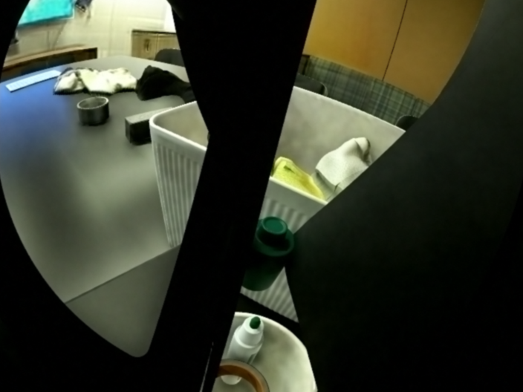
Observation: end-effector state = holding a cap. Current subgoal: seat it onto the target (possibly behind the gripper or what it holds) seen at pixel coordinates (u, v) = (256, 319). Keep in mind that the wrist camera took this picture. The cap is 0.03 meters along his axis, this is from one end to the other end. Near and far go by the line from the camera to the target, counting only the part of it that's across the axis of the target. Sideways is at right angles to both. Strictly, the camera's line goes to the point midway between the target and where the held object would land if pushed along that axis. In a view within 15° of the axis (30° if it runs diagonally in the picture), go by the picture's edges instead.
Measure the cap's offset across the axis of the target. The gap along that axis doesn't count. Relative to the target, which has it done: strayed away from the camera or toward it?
away
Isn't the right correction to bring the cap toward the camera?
Yes
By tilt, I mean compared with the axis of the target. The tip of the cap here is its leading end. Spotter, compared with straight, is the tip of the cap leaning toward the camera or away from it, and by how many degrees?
Toward the camera, 4°
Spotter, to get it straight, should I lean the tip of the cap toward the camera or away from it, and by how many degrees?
Away from the camera, 4°
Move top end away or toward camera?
toward
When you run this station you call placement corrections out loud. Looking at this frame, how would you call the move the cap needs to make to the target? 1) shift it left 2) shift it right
2
